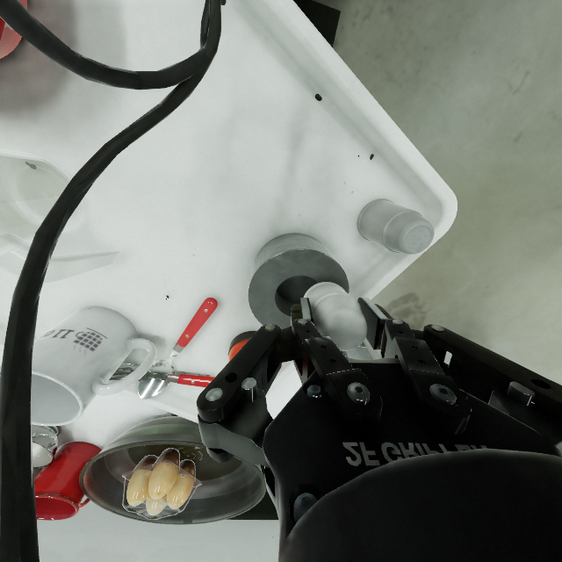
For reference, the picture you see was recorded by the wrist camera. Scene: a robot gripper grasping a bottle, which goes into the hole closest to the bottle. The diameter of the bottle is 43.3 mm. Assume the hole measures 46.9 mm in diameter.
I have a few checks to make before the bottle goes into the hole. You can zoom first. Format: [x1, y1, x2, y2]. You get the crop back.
[230, 210, 420, 400]
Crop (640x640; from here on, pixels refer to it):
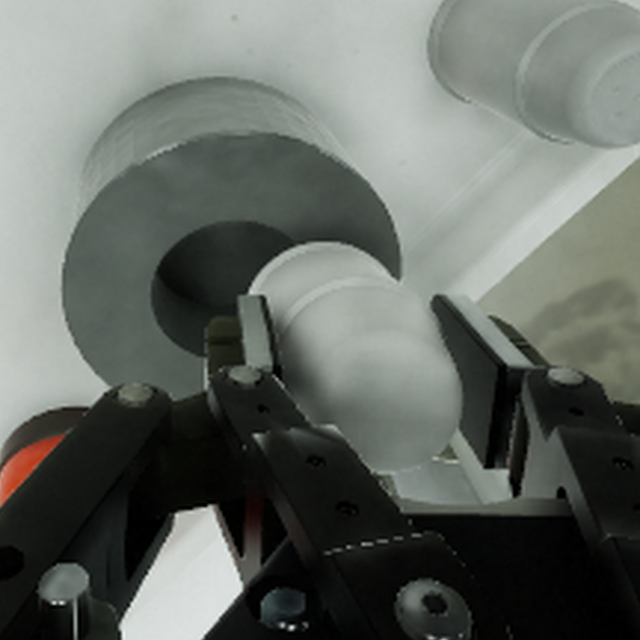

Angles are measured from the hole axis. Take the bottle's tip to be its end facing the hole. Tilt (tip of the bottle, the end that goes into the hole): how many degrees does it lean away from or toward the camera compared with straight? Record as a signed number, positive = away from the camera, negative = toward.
20.6°

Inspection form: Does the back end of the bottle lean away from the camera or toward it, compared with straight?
The back end leans 20.6° toward the camera.

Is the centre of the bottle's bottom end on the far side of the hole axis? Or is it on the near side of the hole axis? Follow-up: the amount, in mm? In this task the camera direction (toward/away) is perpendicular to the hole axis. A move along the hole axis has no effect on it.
8.8 mm to the far side
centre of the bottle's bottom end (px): x=321, y=319
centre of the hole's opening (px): x=232, y=294
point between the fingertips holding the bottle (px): x=344, y=333
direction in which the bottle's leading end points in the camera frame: [0.03, -0.11, 0.99]
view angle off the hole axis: 32.1°
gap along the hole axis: 12.2 mm
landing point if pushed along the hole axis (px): x=312, y=296
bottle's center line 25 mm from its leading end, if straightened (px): x=345, y=376
